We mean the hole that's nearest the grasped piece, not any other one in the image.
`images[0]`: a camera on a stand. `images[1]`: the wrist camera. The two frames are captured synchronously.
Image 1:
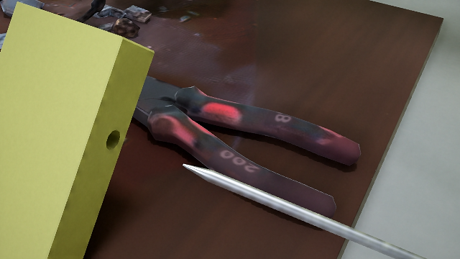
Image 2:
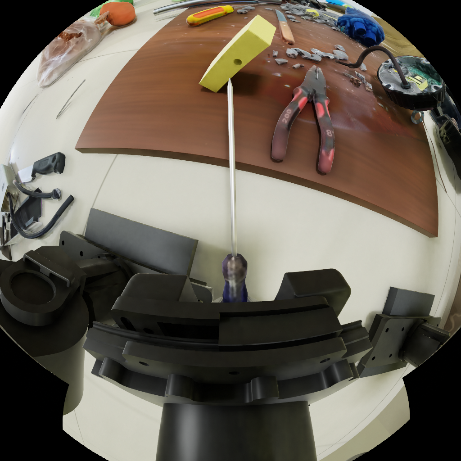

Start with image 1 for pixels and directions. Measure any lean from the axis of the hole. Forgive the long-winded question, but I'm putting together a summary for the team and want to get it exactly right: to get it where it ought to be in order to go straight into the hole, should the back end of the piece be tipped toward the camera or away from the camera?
Toward

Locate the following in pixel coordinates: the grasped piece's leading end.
(182, 164)

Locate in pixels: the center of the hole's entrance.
(113, 139)

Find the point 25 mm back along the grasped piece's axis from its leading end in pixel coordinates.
(246, 190)

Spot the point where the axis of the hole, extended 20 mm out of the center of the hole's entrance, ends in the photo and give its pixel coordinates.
(156, 158)

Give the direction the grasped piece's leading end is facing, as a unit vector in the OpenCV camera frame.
[-0.92, -0.38, -0.01]

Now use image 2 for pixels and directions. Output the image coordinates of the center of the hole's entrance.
(237, 62)

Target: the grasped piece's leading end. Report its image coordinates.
(229, 78)

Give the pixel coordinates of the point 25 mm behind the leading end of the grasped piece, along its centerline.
(230, 100)

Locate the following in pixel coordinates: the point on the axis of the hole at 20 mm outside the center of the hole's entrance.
(232, 72)

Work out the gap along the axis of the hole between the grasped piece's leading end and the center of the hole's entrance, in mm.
31.5 mm

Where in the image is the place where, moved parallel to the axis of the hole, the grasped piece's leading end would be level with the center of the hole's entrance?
(238, 60)

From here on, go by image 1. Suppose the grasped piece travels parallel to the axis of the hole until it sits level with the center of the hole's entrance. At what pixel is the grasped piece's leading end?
(113, 135)

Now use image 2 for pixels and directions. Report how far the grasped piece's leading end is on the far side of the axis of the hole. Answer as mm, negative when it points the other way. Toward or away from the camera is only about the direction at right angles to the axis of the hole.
-1.8

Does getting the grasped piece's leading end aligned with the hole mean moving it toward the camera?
no
